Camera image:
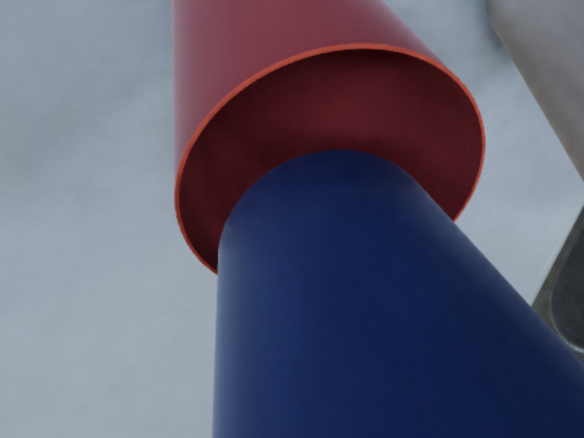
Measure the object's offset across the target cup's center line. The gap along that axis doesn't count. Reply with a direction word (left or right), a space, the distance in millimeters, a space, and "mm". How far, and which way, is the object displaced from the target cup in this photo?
left 8.8 mm
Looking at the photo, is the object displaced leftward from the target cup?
Yes
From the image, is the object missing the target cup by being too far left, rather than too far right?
Yes
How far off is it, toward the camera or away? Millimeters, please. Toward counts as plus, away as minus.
-7.1 mm
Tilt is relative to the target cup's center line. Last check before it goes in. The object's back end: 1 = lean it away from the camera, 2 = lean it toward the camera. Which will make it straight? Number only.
1
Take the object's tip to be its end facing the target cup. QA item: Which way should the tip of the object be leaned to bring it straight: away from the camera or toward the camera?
The tip should be leaned 12° toward the camera.
